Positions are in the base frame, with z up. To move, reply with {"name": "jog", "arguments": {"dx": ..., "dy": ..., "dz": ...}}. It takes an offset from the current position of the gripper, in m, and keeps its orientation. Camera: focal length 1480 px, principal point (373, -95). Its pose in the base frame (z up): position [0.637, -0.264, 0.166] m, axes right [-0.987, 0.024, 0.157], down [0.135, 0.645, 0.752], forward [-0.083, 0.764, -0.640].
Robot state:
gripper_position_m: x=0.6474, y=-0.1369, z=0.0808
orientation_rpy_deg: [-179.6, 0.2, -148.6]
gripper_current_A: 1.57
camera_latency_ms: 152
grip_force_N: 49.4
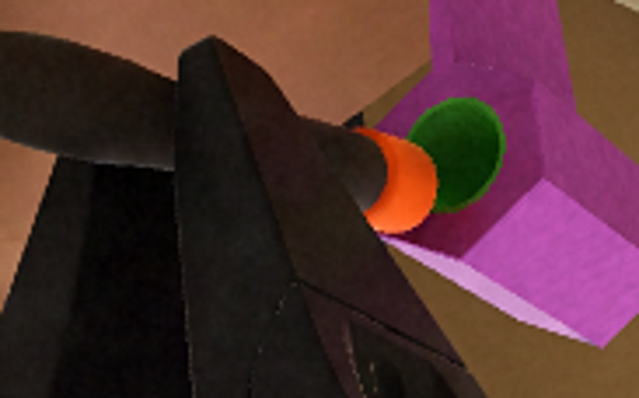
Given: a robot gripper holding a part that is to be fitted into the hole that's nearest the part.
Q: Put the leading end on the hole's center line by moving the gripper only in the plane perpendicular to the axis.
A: {"name": "jog", "arguments": {"dx": -0.0053, "dy": -0.0033, "dz": -0.0033}}
